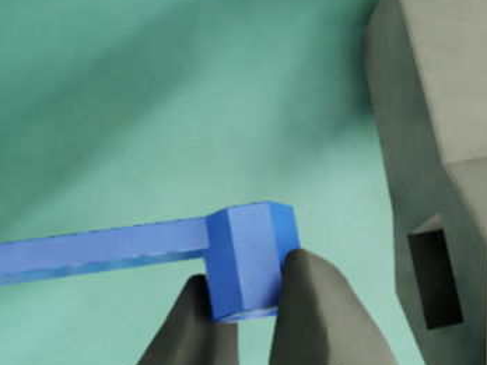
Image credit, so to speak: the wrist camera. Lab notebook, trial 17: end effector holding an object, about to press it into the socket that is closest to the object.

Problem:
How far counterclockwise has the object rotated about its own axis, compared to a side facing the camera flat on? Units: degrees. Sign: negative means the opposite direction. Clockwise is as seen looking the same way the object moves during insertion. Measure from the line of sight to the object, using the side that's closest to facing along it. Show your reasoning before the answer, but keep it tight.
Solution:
Across its leading end, its midline runs from [289, 210] to [307, 307]
Square to the camera, that would run from [291, 208] to [306, 307]
So it's rolled about 10° counterclockwise
Answer: 10

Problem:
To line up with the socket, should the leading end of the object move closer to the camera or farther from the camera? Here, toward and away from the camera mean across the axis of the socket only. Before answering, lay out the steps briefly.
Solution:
Leading end at [298, 257], socket at [432, 275]
Gap along the axis ≈ 24.5 mm
Pushed straight in, it lands at [423, 237]
Its miss has a component of 3.7 px farther from the camera
Scale that way ≈ 1.94 px/mm
Offset = 3.7 / 1.94 = 1.9 mm
Answer: Closer
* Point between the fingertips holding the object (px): [254, 266]
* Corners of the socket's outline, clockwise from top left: [406, 235], [439, 212], [464, 322], [427, 330]
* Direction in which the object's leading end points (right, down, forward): [0.99, -0.15, 0.06]
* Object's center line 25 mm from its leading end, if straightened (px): [169, 278]
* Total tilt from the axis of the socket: 1°
